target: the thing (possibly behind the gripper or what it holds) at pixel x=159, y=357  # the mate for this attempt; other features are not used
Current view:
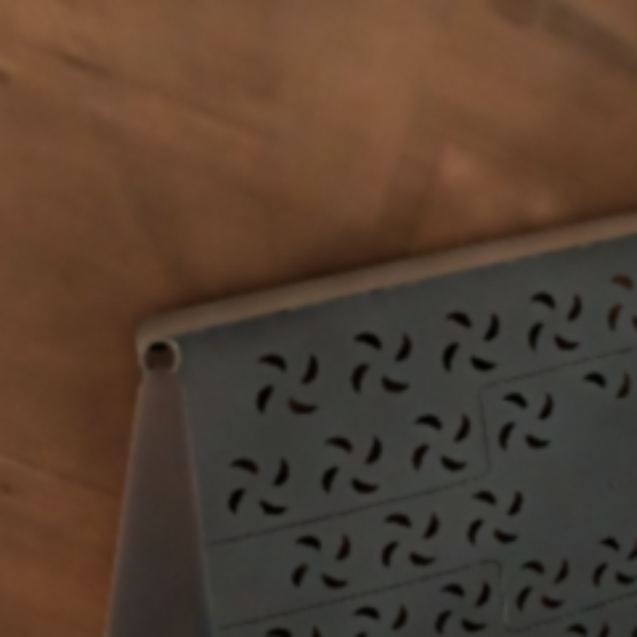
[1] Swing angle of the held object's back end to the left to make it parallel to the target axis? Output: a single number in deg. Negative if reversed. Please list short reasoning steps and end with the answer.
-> Leading end at (161, 384)
50 mm back along its center line: (161, 413)
If it were straight, that would be at (165, 415)
The difference has a component of 3.9 px to the left
At about 3.26 px/mm, that's 3.9 / 3.26 = 1.2 mm
Its back end leans asin(1.2 / 50) = 1° that way, so its leading end points to the right
Final answer: -1

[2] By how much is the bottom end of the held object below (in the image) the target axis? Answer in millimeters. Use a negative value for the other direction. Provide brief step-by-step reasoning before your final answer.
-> Leading end at (161, 384), target at (159, 357)
Gap along the axis ≈ 33.6 mm
Pushed straight in, it lands at (159, 368)
Its miss has a component of 10.7 px toward the bottom of the picture
Scale that way ≈ 2.49 px/mm
Offset = 10.7 / 2.49 = 4.3 mm
Final answer: 4.3
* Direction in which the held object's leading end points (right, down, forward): [0.01, -0.17, 0.99]
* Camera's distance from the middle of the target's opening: 36.2 cm
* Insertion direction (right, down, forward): [-0.02, -0.18, 0.98]
